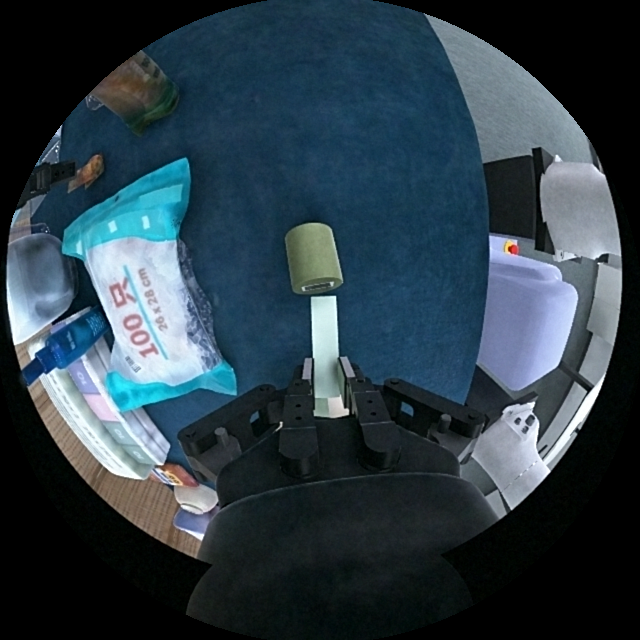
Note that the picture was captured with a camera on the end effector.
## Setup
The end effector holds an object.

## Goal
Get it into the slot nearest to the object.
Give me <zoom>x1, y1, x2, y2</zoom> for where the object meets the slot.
<zoom>280, 260, 420, 400</zoom>
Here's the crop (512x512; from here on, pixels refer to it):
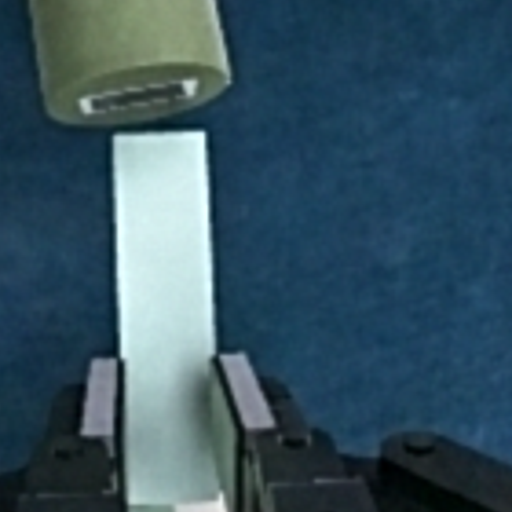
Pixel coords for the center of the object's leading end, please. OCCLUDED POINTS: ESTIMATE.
(158, 138)
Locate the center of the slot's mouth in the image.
(138, 96)
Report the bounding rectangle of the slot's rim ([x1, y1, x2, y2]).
[88, 81, 187, 111]
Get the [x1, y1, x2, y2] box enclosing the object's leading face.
[113, 132, 204, 144]
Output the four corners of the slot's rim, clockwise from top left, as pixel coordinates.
(88, 98), (187, 81), (185, 95), (92, 111)
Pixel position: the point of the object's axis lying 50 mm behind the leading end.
(167, 376)
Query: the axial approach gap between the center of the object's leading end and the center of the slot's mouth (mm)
9 mm
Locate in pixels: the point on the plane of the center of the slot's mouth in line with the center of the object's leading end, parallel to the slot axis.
(151, 100)
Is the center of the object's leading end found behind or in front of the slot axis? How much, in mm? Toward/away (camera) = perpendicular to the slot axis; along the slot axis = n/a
Unclear from this view: probably between 0 mm and 11 mm behind. I'd look again from closer, or from another side.
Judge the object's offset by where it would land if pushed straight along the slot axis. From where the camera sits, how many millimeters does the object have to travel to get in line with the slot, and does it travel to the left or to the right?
3 mm, to the left
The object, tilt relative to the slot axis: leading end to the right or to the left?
right
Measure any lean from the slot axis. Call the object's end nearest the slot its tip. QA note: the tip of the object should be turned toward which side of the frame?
Left
